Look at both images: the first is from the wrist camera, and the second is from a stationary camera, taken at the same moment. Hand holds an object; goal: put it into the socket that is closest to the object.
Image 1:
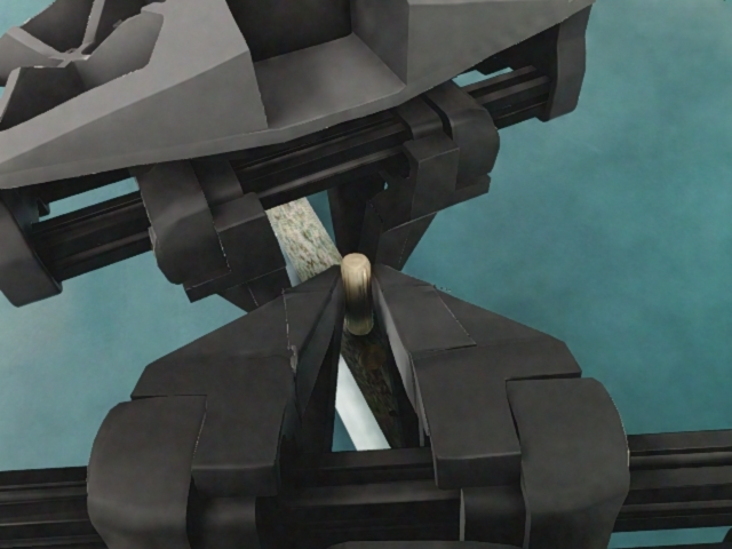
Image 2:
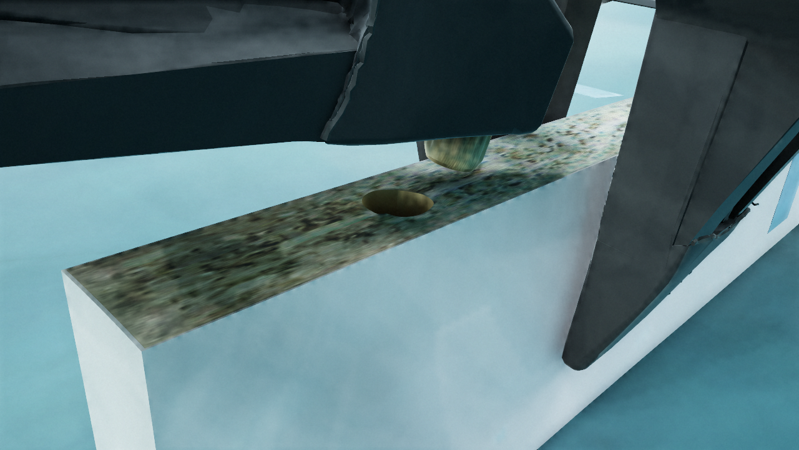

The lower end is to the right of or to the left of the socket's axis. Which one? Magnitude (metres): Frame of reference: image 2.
Right, 0.0057 m
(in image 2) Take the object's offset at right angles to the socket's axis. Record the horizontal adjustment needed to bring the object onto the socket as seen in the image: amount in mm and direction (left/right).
5.7 mm left
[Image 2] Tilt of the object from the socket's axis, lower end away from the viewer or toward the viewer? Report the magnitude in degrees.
Toward, 6.8 deg
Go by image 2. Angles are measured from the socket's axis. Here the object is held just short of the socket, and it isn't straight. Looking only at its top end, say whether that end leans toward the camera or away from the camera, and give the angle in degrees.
Away from the camera, 6.8°
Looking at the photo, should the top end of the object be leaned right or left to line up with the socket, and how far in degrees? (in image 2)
Left, 12.5°
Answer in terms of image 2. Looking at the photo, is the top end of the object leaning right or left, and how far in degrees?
Right, 12.5°
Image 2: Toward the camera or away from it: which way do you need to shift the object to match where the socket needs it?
Toward
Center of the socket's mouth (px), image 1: (372, 356)
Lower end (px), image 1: (360, 328)
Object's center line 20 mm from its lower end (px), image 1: (355, 273)
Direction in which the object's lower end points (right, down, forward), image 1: [0.05, 0.81, 0.59]
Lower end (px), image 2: (449, 164)
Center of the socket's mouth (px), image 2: (398, 202)
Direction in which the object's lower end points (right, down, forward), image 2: [-0.29, 0.90, 0.33]
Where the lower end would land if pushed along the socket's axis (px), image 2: (446, 186)
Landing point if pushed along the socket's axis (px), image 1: (360, 334)
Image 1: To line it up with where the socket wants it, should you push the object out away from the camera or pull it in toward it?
Pull in
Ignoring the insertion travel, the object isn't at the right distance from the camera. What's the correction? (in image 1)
Bring it closer to the camera.
